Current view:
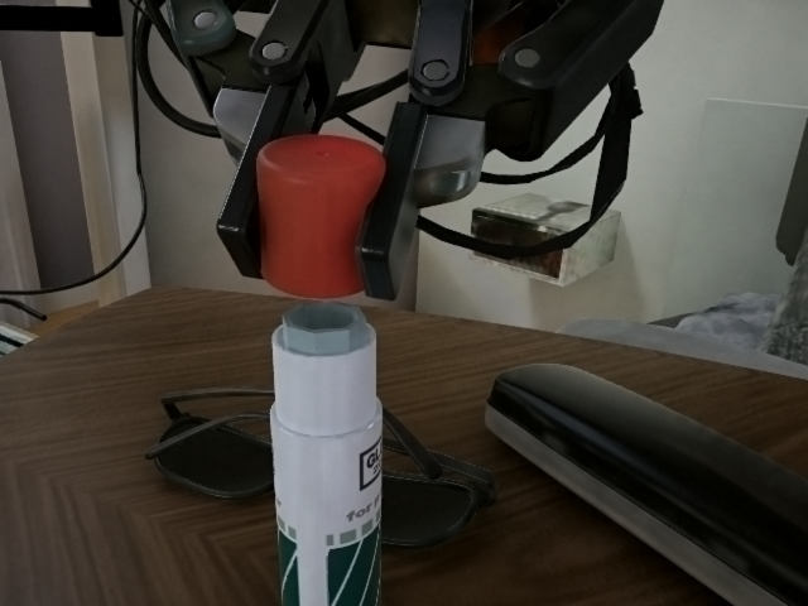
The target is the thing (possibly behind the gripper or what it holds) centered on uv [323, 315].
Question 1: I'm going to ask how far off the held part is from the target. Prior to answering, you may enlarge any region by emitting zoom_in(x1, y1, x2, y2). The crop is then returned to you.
zoom_in(150, 50, 490, 390)
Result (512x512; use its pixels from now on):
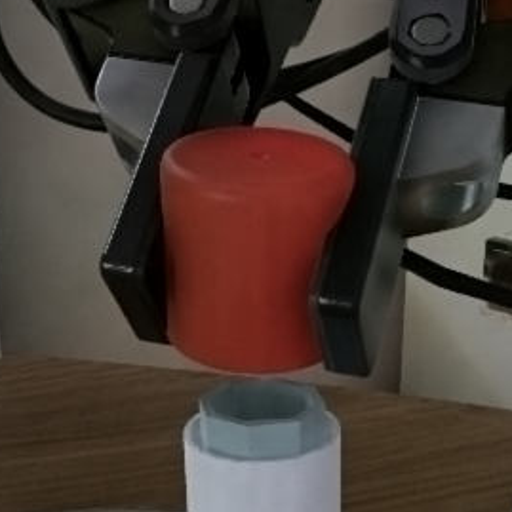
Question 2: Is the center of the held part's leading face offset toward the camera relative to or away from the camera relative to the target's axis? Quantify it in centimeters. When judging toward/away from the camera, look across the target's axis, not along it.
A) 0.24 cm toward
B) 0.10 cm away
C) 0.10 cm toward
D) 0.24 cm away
D
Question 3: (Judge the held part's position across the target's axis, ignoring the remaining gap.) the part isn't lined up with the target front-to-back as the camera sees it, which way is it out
back, away from the camera
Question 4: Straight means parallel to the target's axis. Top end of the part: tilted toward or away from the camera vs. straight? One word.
toward
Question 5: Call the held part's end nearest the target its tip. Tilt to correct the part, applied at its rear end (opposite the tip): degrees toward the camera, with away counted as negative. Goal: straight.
-10°
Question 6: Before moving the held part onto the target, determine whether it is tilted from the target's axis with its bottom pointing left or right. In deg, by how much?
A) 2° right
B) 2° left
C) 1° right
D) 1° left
B
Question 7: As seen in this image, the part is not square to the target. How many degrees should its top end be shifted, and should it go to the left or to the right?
2 degrees, to the left
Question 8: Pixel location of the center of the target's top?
(261, 400)
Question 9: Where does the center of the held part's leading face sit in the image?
(257, 328)
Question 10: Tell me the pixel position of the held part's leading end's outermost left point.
(166, 328)
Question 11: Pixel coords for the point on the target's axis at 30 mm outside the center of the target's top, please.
(255, 199)
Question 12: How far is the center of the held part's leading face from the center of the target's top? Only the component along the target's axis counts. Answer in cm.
1.04 cm
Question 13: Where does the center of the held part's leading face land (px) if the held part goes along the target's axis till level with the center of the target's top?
(259, 393)
